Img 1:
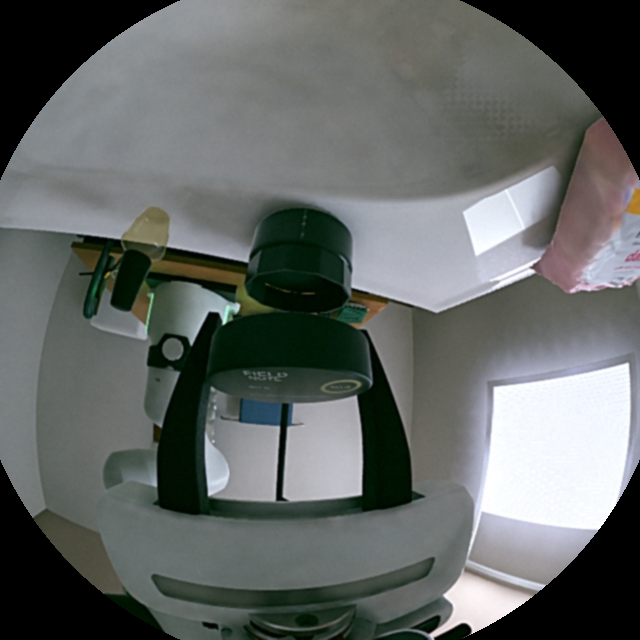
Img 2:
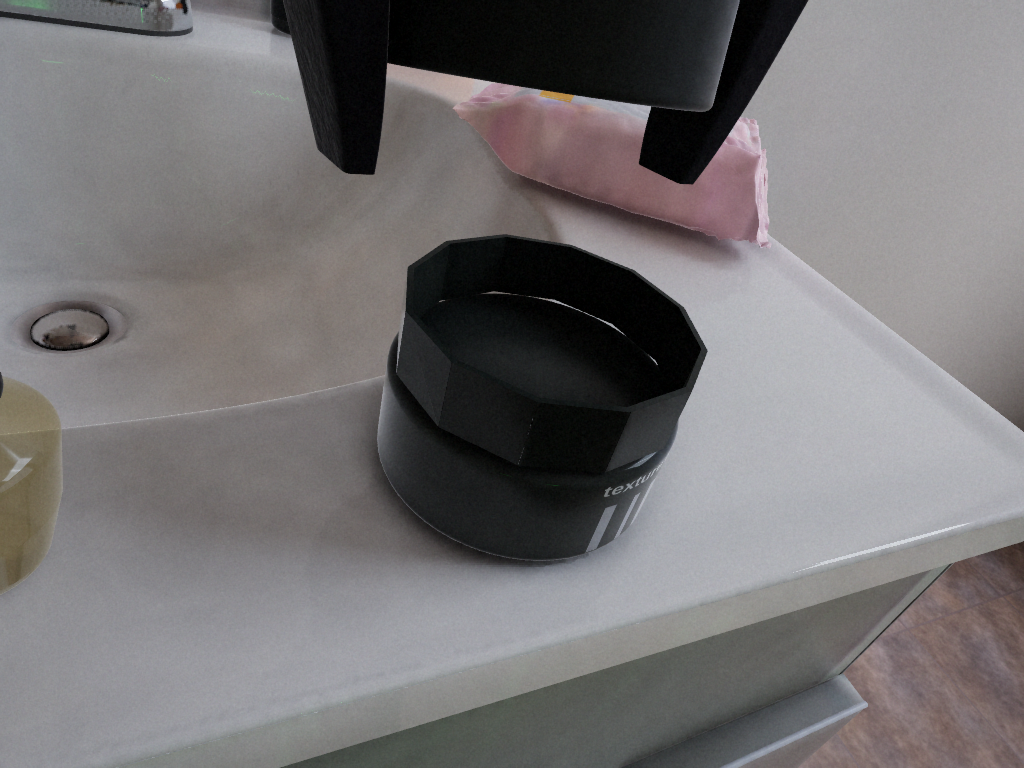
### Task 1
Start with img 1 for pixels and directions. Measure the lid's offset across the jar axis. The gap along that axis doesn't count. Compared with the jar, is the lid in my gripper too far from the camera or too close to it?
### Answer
It's too close to the camera.
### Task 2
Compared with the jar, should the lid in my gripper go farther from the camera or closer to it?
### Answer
It should go farther from the camera.
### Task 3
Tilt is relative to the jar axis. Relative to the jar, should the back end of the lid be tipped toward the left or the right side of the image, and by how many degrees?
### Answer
Toward the left side, 4 degrees
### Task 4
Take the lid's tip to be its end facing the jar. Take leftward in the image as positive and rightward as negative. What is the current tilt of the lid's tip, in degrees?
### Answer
4°
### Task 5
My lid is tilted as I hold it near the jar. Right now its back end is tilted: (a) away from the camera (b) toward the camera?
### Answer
b
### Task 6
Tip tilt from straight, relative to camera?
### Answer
12° away from the camera.
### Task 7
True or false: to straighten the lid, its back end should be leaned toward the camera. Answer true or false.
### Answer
false
